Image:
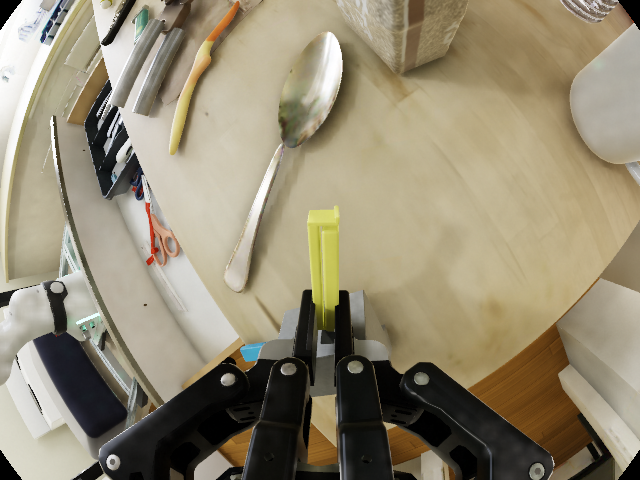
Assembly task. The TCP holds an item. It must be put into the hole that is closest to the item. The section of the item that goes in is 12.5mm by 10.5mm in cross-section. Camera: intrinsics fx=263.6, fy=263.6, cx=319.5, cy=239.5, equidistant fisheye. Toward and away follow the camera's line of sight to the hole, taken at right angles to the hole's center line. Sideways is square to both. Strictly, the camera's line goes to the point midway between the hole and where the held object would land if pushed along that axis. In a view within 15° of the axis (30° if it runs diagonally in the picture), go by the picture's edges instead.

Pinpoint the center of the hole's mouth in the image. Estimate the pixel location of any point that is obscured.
(331, 333)

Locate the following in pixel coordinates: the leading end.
(326, 323)

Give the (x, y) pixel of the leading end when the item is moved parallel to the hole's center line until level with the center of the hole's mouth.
(334, 334)

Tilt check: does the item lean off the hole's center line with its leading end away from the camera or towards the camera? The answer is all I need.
away

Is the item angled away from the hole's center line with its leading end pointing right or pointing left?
left

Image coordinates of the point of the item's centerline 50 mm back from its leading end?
(323, 226)

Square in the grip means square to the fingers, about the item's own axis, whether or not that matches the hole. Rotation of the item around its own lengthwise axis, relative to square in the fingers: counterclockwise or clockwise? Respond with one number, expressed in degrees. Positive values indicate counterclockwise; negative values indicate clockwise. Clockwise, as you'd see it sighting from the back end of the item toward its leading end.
0

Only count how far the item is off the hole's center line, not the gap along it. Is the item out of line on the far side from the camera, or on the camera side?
On the camera side, 2.2 mm.

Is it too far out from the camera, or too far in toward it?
Too far in toward the camera, 2.2 mm.

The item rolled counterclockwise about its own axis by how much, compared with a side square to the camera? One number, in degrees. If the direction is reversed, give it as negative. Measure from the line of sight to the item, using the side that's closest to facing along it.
-2

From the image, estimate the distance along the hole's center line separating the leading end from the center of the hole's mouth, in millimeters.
9.2 mm

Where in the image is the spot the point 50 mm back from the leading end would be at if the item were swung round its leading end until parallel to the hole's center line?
(270, 238)
